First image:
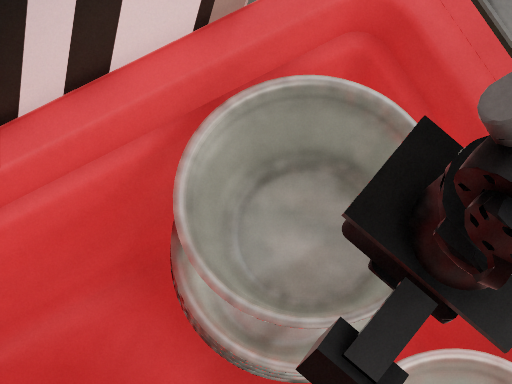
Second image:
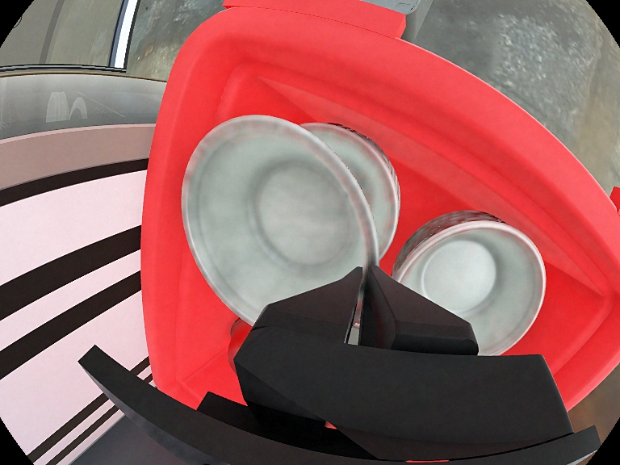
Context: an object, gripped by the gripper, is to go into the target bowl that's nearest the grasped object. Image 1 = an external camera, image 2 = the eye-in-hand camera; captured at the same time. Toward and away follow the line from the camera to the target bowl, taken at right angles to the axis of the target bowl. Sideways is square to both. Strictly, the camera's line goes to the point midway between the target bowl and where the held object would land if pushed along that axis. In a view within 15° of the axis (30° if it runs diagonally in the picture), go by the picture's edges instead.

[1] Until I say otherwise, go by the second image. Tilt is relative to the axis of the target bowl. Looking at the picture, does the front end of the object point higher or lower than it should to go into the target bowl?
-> higher
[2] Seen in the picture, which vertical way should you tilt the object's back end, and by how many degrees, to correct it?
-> Up, 4°
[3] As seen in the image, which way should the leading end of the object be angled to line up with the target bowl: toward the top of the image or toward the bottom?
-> bottom
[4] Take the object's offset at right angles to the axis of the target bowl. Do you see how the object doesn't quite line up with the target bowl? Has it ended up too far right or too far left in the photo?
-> It's ended up too far right.
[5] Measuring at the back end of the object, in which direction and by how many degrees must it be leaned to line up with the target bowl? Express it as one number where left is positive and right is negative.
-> -8°
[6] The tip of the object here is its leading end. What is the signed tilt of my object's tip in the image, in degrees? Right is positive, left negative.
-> 8°
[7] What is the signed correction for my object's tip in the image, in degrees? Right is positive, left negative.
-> -8°
